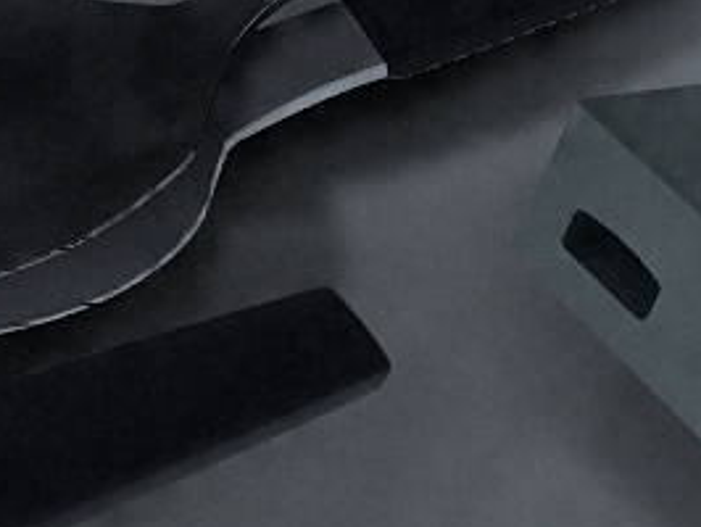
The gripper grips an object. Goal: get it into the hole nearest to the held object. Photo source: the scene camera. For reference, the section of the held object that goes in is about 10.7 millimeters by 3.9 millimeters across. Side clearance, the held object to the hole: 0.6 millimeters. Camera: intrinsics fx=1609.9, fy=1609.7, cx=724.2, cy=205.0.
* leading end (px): (364, 331)
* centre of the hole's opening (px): (611, 262)
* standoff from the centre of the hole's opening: 25.5 mm
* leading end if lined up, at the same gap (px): (399, 316)
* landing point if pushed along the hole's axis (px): (577, 276)
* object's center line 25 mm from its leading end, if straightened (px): (81, 404)
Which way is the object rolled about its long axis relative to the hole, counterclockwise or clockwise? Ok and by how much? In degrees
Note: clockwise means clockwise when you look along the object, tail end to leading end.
clockwise, 5.1°
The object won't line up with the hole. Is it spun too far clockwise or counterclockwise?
It's spun 5.1° too far clockwise.
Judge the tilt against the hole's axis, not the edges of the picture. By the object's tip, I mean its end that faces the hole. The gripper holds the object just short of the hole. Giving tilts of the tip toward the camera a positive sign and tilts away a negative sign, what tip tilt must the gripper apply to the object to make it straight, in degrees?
-7.9°
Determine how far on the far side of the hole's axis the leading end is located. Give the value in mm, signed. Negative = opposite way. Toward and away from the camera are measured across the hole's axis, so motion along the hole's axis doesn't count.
+4.5
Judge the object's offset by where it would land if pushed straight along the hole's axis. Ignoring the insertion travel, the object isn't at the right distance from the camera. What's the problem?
It's too far from the camera.
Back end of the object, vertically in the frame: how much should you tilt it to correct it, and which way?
4.9°, up
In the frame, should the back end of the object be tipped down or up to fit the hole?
up
